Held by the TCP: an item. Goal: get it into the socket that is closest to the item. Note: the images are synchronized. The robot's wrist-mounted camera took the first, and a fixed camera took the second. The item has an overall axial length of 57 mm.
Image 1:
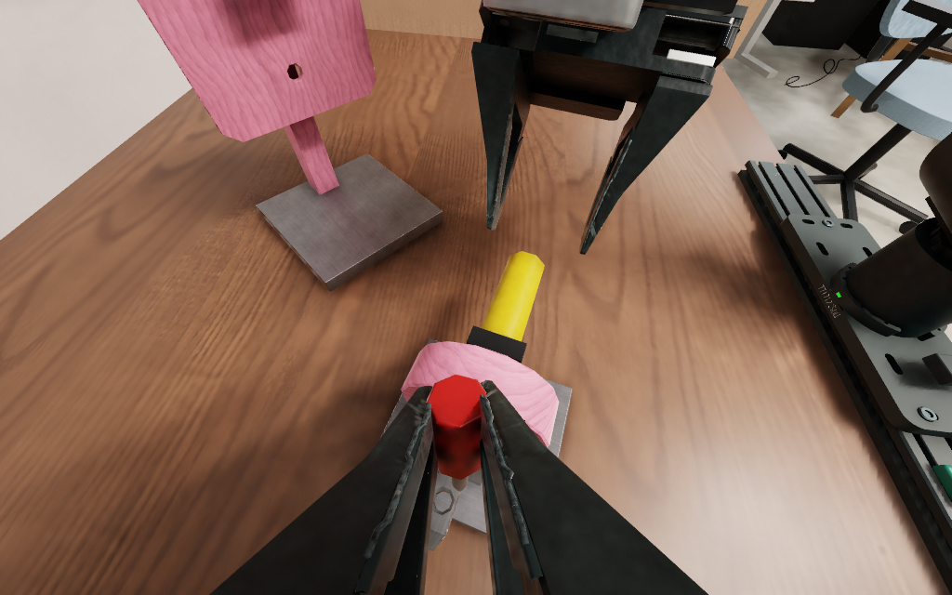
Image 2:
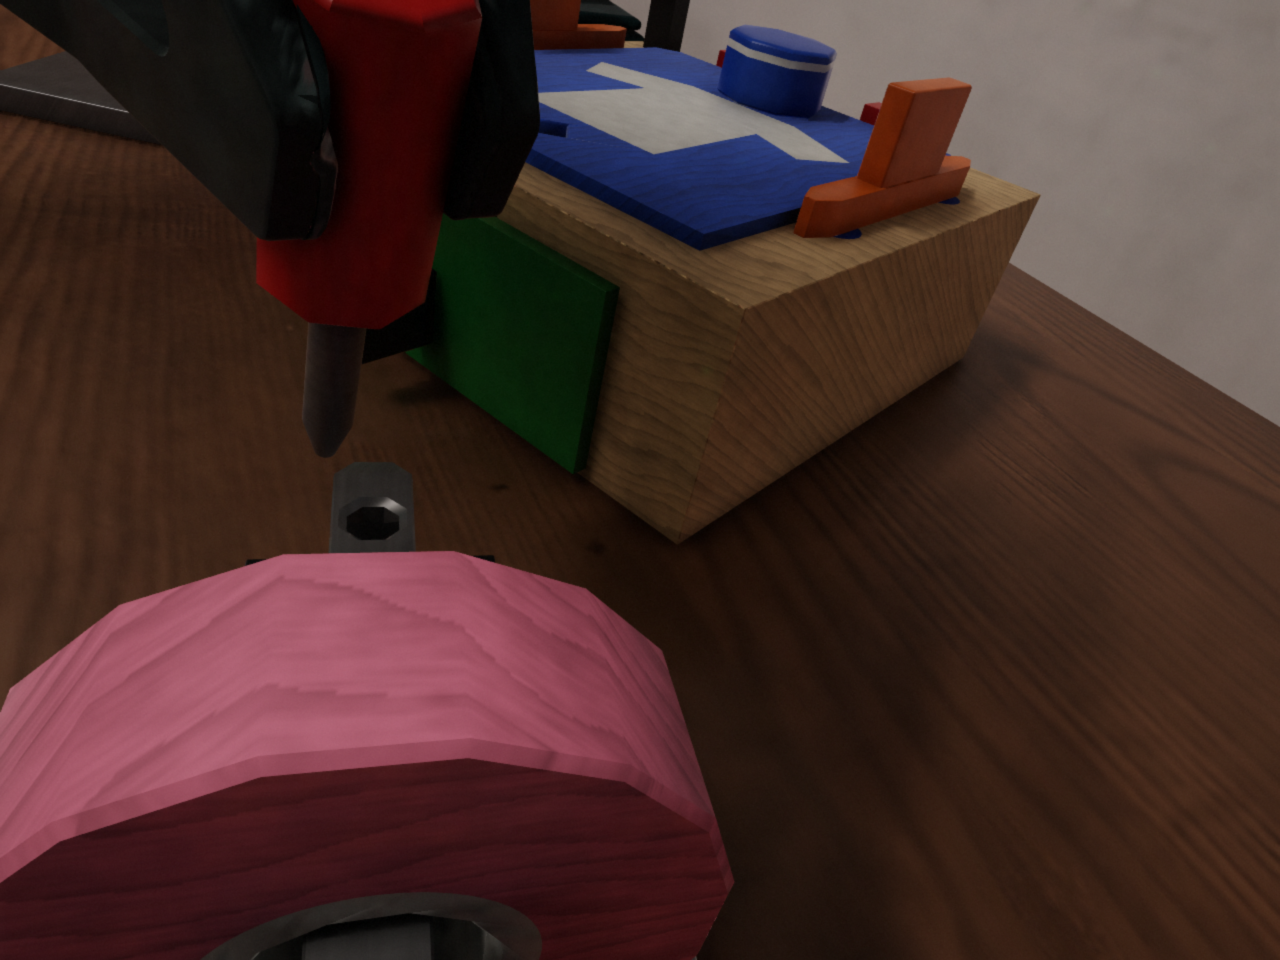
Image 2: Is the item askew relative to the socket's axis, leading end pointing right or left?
Left

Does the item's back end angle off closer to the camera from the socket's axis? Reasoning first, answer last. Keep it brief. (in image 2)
If it were straight, the item would be seen about 53° from end-on
It's seen about 38° from end-on
Its back end leans 53 - 38 = 15° closer to the camera, so its leading end points farther from the camera
Final answer: Yes

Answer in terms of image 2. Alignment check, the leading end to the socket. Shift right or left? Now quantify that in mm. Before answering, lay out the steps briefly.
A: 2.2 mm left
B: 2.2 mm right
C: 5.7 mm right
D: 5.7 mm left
Leading end at (324, 450), socket at (373, 517)
Gap along the axis ≈ 15.4 mm
Pushed straight in, it lands at (328, 545)
Its miss has a component of 45.0 px left
Scale that way ≈ 7.87 px/mm
Offset = 45.0 / 7.87 = 5.7 mm
Final answer: C

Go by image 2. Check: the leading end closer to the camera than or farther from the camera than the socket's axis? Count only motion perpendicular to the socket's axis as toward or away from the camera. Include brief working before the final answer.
Leading end at (324, 450), socket at (373, 517)
Gap along the axis ≈ 15.4 mm
Pushed straight in, it lands at (328, 545)
Its miss has a component of 25.7 px closer to the camera
Scale that way ≈ 4.97 px/mm
Offset = 25.7 / 4.97 = 5.2 mm
Final answer: Closer
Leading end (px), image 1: (459, 487)
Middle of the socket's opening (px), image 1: (442, 500)
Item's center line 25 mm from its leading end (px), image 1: (459, 456)
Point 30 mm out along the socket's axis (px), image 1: (437, 495)
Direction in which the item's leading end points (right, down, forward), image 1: [-0.02, 0.76, 0.65]
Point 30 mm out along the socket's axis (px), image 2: (373, 323)
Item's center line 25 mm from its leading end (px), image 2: (340, 294)
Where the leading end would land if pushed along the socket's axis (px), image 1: (460, 491)
